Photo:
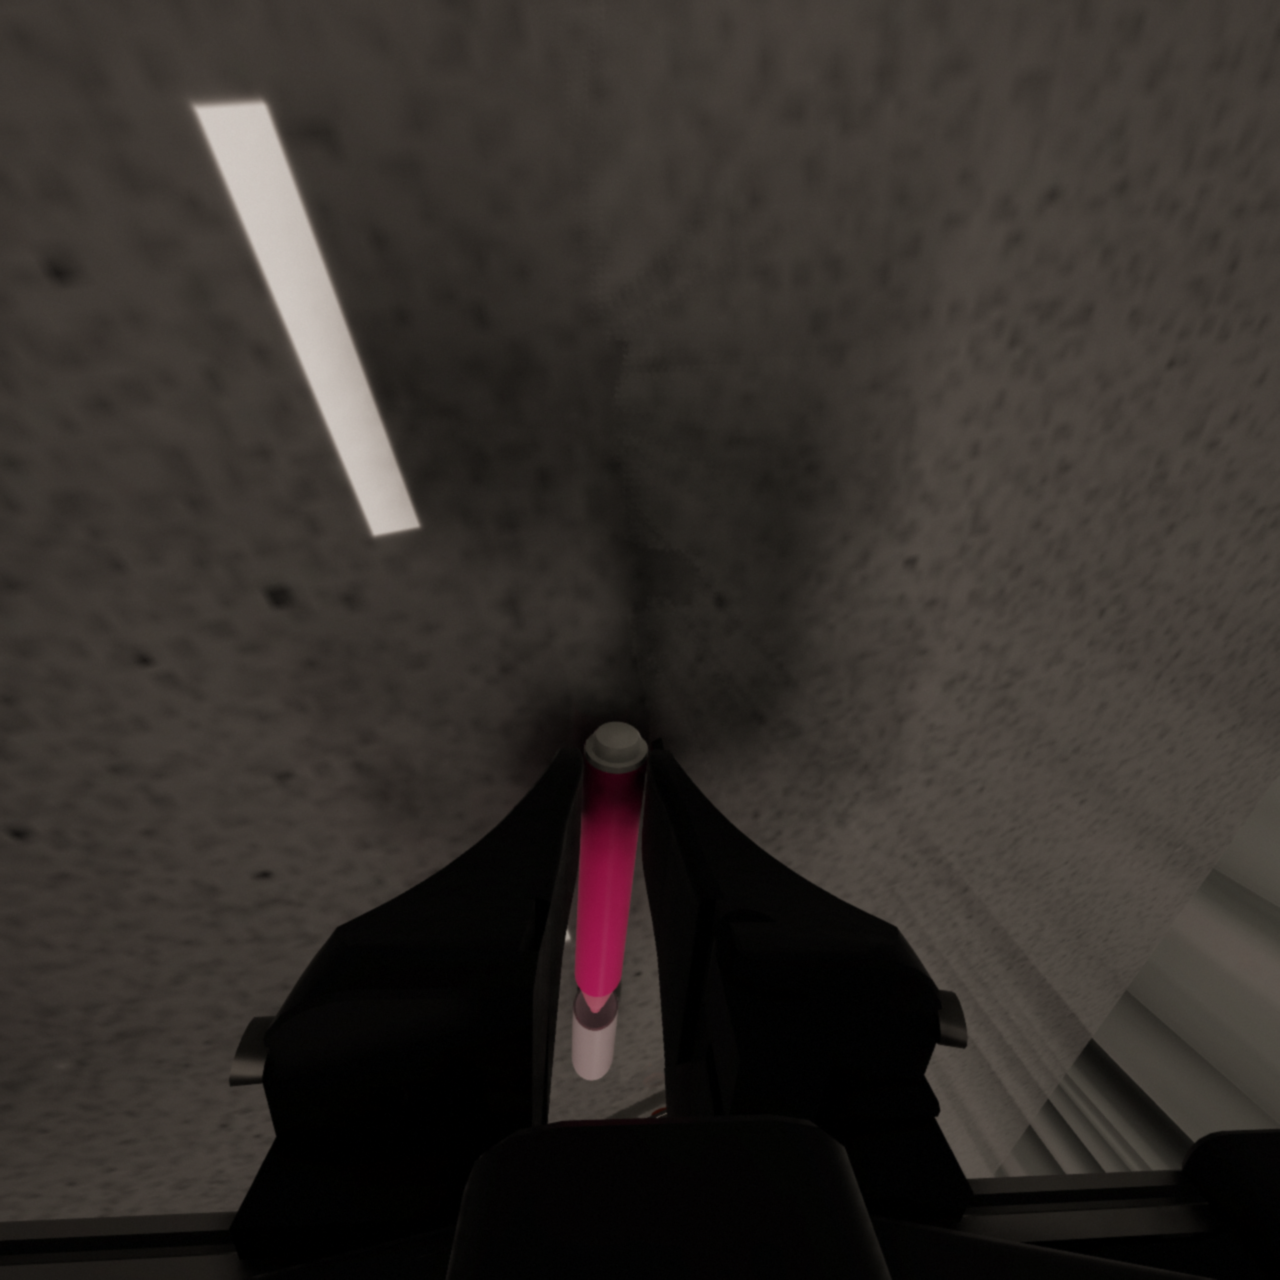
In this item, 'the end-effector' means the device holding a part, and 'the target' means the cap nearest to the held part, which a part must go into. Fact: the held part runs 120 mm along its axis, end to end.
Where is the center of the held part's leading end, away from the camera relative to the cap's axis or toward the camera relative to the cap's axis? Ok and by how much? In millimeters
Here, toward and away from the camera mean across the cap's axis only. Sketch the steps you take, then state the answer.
Leading end at (595,1008), cap at (595,1004)
Gap along the axis ≈ 1.3 mm
Pushed straight in, it lands at (595,1010)
Its miss has a component of 6.4 px toward the camera
Scale that way ≈ 3.22 px/mm
Offset = 6.4 / 3.22 = 2.0 mm
Final answer: toward, 2.0 mm
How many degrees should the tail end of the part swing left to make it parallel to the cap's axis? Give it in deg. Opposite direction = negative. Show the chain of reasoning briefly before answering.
Leading end at (595,1008)
50 mm back along its center line: (602,918)
If it were straight, that would be at (601,918)
The difference has a component of 1.4 px right
At about 3.29 px/mm, that's 1.4 / 3.29 = 0.4 mm
Its tail end leans asin(0.4 / 50) = 0° that way
Final answer: 0
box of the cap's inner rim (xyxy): [575, 982, 615, 1028]
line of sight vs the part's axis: 26°
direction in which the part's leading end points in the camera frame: [-0.09, 0.89, 0.44]
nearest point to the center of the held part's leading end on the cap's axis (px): (596,1002)
